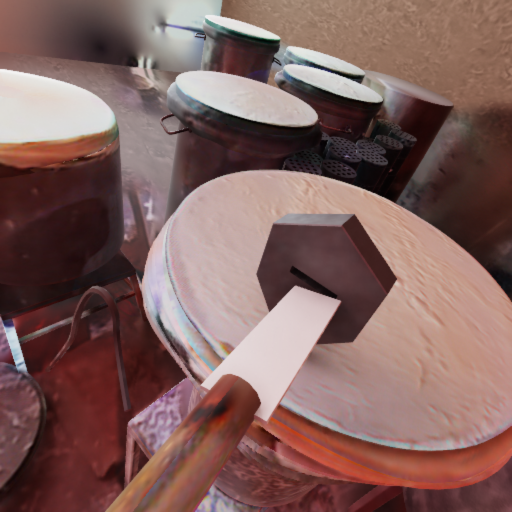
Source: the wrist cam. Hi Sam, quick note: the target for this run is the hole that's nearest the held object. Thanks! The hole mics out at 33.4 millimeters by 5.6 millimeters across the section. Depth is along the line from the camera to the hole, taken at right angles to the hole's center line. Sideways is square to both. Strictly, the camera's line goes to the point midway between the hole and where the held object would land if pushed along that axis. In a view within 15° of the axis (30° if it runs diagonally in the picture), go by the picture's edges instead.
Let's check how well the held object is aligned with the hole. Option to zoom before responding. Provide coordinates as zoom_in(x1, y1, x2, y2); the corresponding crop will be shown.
zoom_in(160, 230, 410, 480)
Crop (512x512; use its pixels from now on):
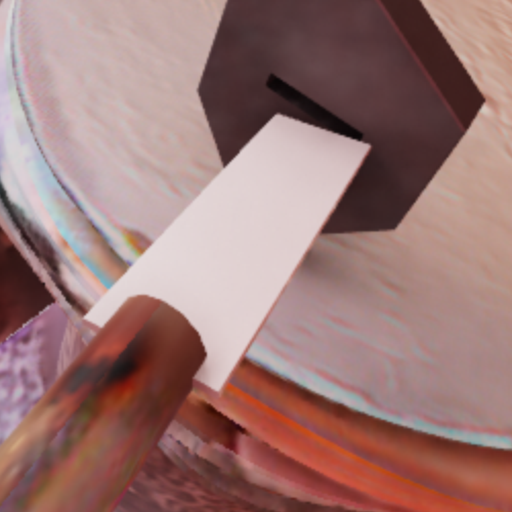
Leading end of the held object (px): [321, 131]
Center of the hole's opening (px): [312, 109]
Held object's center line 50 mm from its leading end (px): [250, 226]
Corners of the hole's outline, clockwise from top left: [270, 72], [363, 134], [356, 147], [265, 85]
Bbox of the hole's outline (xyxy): [265, 72, 363, 147]
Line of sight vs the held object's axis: 35°
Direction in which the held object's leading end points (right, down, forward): [0.49, -0.36, 0.79]
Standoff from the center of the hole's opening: 3.1 mm
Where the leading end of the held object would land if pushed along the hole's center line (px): [326, 126]
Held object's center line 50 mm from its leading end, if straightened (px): [230, 231]

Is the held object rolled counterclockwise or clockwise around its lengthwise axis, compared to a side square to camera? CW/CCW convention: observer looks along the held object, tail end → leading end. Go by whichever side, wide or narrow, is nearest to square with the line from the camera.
Counterclockwise

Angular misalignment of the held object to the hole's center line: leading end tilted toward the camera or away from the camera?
Away

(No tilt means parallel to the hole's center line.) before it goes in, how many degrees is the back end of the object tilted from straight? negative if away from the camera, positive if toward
+7°

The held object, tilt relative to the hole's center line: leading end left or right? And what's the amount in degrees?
Left, 3°

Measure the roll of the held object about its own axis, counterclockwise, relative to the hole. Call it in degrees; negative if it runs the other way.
+15

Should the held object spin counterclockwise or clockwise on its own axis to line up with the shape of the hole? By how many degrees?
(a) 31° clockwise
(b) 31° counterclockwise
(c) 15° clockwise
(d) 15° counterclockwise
c
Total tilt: 8°
